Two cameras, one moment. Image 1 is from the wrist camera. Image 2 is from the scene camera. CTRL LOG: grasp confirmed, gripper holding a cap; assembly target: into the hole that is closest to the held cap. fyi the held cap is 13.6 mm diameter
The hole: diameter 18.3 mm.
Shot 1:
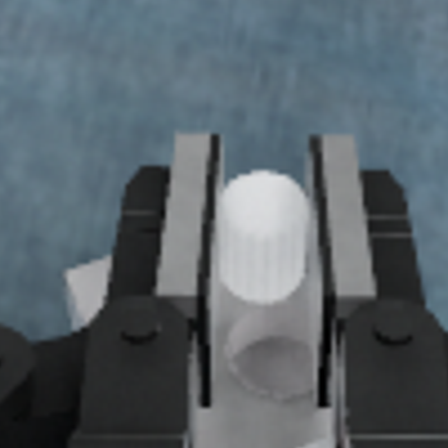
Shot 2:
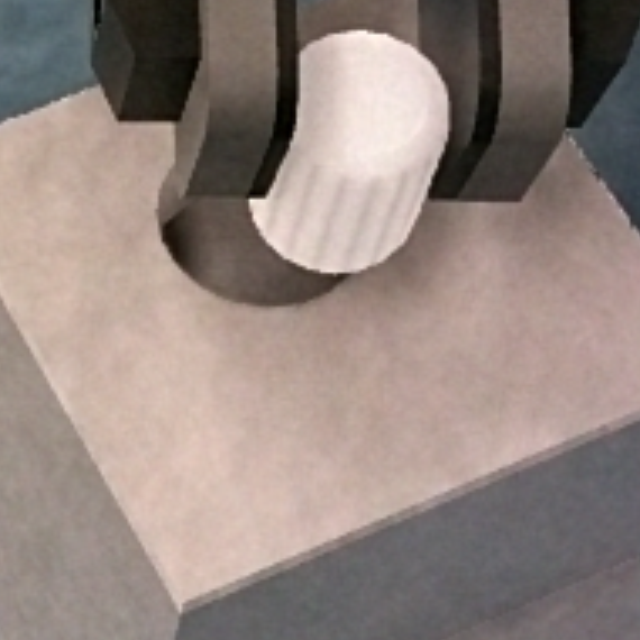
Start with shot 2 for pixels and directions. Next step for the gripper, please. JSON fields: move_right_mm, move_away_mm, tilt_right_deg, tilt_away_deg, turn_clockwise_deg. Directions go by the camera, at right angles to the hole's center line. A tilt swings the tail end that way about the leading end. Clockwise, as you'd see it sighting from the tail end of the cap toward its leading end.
{"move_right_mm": -5.1, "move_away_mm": 5.7, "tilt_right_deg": -1, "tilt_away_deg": 5, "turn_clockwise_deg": 0}

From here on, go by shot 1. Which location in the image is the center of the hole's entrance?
(280, 349)

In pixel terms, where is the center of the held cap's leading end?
(261, 274)

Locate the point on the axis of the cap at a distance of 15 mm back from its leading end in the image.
(263, 213)

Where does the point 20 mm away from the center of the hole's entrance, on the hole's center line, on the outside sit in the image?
(284, 285)

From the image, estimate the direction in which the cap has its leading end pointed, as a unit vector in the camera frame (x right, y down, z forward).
[-0.05, 0.82, 0.57]

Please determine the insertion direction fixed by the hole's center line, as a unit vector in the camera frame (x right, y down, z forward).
[-0.05, 0.77, 0.64]

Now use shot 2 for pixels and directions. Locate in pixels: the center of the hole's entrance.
(262, 216)

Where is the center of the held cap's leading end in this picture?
(329, 205)

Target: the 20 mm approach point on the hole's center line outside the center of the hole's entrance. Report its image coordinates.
(294, 89)

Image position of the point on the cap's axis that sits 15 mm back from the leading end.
(358, 119)

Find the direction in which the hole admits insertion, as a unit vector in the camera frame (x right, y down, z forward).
[0.06, 0.50, 0.87]

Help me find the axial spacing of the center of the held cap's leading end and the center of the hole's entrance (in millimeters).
13 mm

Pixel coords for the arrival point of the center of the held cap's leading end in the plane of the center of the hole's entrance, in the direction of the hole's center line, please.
(307, 284)

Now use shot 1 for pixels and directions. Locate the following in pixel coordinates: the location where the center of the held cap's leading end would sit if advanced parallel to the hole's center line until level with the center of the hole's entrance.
(260, 315)

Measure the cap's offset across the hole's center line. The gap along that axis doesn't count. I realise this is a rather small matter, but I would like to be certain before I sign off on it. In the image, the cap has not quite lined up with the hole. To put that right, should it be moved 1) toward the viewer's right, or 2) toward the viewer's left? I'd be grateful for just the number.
1

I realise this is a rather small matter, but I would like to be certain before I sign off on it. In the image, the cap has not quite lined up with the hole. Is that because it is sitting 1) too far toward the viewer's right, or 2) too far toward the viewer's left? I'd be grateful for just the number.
2
